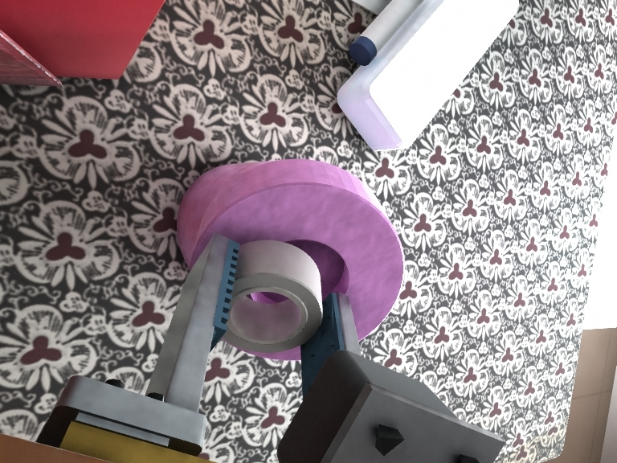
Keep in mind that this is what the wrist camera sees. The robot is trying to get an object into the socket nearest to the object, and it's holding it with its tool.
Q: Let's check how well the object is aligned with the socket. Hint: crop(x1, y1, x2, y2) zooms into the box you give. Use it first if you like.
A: crop(120, 70, 430, 380)
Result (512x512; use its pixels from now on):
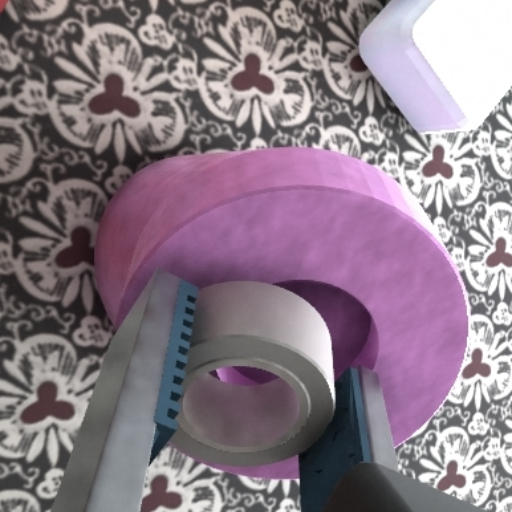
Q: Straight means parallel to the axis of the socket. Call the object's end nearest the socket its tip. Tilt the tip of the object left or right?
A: Left
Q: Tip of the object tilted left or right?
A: Right
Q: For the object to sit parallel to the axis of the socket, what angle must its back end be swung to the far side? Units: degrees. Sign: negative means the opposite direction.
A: -6
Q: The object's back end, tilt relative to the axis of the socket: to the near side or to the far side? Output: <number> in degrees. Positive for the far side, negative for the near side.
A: +6
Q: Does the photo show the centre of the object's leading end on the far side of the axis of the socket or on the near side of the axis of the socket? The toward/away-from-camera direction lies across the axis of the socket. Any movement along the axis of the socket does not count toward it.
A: near side
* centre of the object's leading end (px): (245, 347)
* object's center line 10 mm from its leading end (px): (243, 378)
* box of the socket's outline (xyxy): [213, 280, 378, 415]
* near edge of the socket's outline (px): (292, 280)
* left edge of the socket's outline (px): (213, 359)
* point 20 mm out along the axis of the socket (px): (304, 405)
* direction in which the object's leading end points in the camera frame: [-0.02, -0.58, 0.81]
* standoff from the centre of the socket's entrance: 4.2 mm
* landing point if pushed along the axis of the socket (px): (245, 337)
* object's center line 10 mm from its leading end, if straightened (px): (246, 374)
